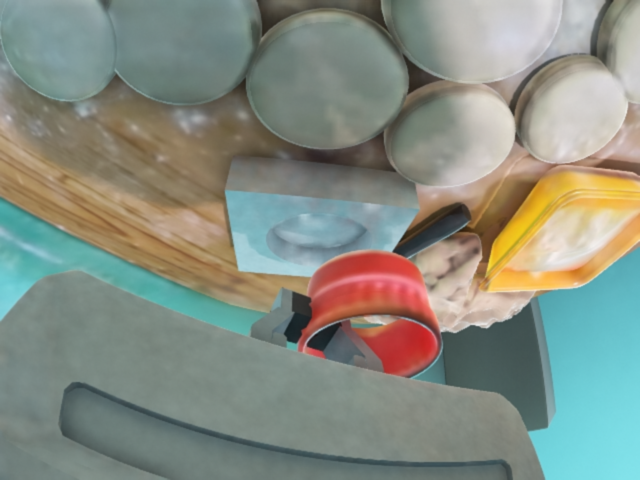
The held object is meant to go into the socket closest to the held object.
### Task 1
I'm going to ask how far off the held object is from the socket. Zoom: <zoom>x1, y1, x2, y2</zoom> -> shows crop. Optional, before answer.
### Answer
<zoom>220, 30, 520, 330</zoom>
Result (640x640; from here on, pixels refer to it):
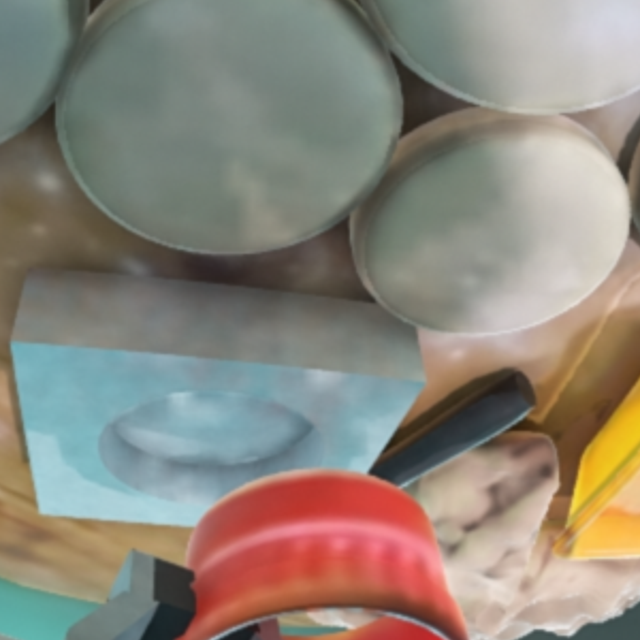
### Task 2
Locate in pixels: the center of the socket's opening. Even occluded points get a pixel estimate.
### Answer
(211, 456)
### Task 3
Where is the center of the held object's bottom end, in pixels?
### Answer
(312, 564)
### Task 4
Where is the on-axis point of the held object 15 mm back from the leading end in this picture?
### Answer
(315, 609)
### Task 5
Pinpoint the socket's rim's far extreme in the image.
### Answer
(217, 505)
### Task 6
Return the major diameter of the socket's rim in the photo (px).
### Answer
227
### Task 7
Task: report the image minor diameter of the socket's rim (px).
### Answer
114
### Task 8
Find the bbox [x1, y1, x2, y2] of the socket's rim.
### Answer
[97, 390, 324, 505]
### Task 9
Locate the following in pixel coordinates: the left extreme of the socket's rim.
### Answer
(100, 458)
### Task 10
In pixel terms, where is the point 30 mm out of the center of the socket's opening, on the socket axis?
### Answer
(209, 546)
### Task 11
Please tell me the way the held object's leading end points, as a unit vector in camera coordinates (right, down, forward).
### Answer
[0.04, -0.62, 0.78]
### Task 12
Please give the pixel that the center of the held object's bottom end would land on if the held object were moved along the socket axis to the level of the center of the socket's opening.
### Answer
(304, 427)
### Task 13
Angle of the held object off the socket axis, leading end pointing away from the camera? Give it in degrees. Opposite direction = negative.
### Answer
+21
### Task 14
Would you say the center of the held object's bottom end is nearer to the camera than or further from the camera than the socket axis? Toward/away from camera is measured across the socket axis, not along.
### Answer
nearer
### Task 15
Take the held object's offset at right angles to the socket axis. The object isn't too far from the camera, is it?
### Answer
No, it isn't.
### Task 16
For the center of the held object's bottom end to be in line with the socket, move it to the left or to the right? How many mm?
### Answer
28.0 mm left
